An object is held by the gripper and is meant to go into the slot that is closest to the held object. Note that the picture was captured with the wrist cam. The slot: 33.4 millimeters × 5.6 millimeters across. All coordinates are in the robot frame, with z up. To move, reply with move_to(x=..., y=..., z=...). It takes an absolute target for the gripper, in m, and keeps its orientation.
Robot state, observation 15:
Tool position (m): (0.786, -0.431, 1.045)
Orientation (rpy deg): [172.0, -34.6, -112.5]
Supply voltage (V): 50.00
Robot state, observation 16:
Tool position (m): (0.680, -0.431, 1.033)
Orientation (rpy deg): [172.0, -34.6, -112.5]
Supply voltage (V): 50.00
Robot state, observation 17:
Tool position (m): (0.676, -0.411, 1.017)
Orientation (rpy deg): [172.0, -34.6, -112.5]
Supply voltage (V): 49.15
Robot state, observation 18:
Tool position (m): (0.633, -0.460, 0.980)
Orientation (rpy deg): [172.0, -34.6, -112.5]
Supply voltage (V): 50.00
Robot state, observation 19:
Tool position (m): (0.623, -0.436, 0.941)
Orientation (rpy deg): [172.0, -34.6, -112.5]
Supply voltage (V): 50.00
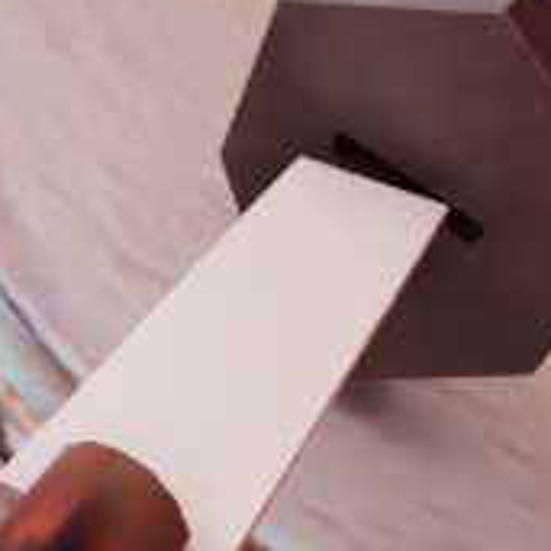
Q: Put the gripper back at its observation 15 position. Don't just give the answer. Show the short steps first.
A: Now at (0.623, -0.436, 0.941)
Move by (0.163, 0.005, 0.104)
x: 0.623 + 0.163 = 0.786
y: -0.436 + 0.005 = -0.431
z: 0.941 + 0.104 = 1.045
Answer: move_to(x=0.786, y=-0.431, z=1.045)

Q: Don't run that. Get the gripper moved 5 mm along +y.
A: move_to(x=0.623, y=-0.431, z=0.941)
